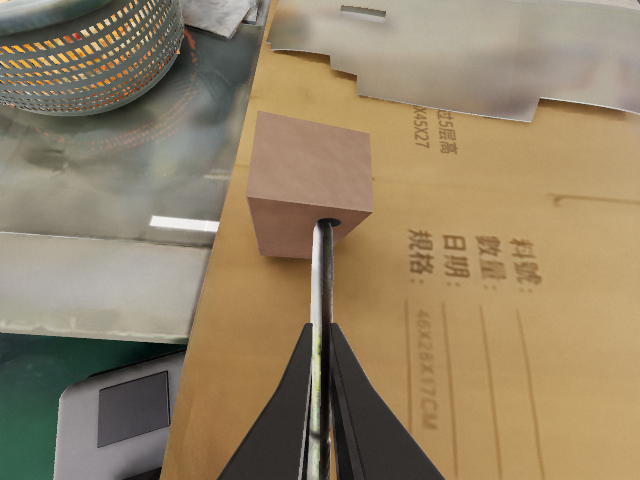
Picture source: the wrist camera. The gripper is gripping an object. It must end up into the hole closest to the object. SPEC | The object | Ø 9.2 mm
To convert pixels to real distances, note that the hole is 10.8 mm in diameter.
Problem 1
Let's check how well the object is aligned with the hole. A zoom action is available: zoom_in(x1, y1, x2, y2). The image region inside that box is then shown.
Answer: zoom_in(290, 190, 390, 290)
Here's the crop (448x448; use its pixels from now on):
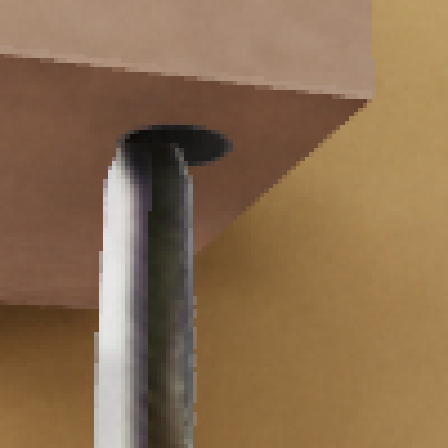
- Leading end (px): [149, 142]
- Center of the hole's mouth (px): [174, 146]
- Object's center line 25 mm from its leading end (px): [144, 400]
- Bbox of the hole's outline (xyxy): [121, 126, 227, 165]
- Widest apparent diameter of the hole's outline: 106 px
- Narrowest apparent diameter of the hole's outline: 39 px
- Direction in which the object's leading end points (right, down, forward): [0.02, -0.99, 0.10]
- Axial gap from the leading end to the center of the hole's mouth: 1.3 mm
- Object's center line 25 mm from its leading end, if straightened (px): [143, 399]
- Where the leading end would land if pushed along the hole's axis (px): [149, 130]
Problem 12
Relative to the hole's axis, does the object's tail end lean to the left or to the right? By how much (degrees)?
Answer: 0°
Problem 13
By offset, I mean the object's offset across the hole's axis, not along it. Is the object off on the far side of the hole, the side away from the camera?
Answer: No
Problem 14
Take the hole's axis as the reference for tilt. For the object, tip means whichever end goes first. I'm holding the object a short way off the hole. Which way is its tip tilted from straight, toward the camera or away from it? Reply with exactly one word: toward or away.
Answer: toward
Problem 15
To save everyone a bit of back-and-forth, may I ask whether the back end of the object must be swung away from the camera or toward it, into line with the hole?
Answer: Toward
